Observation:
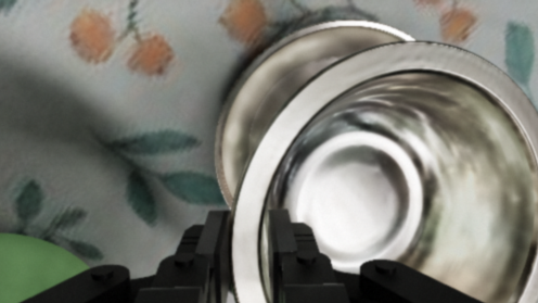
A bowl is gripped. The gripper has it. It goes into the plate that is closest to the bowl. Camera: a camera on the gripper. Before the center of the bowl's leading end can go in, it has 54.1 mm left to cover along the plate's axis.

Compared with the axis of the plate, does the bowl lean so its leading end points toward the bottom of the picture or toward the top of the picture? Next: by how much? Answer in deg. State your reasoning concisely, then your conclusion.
Leading end at [354, 206]
30 mm back along its center line: [391, 223]
If it were straight, that would be at [379, 242]
The difference has a component of 16.5 px toward the top of the picture
At about 2.28 px/mm, that's 16.5 / 2.28 = 7.2 mm
Its rear end leans asin(7.2 / 30) = 14° that way, so its leading end points toward the bottom of the picture
Final answer: 14 deg down

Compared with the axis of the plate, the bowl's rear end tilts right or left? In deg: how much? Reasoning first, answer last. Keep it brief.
Leading end at [354, 206]
30 mm back along its center line: [391, 223]
If it were straight, that would be at [379, 242]
The difference has a component of 10.9 px right
At about 2.49 px/mm, that's 10.9 / 2.49 = 4.4 mm
Its rear end leans asin(4.4 / 30) = 8° that way, so its leading end points left
Final answer: 8 deg right

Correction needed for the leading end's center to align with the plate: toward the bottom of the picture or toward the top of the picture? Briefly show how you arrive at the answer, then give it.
Leading end at [354, 206], plate at [341, 150]
Gap along the axis ≈ 54.1 mm
Pushed straight in, it lands at [322, 160]
Its miss has a component of 8.9 px toward the bottom of the picture
Scale that way ≈ 1.7 px/mm
Offset = 8.9 / 1.7 = 5.2 mm
Final answer: Up
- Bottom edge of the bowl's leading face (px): [357, 281]
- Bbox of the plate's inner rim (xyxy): [222, 29, 453, 252]
